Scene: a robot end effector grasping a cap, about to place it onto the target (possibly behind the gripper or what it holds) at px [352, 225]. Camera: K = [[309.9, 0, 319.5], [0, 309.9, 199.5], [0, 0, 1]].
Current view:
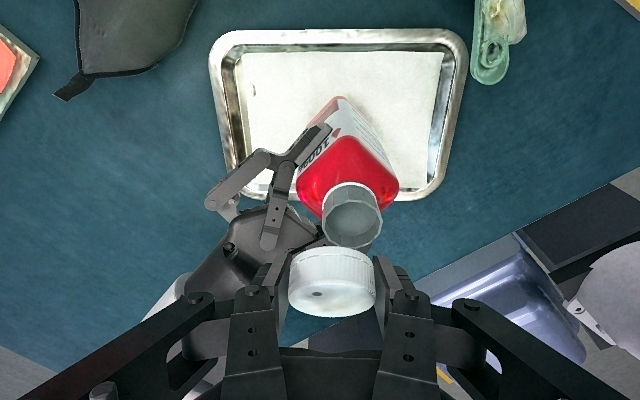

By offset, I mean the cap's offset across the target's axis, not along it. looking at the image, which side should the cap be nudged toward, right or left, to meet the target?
right

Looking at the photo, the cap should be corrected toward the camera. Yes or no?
Yes

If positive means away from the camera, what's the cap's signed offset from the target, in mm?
+1.5 mm

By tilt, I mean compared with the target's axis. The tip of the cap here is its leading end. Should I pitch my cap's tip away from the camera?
Yes.

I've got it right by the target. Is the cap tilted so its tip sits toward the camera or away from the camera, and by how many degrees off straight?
Tip toward the camera, 19°
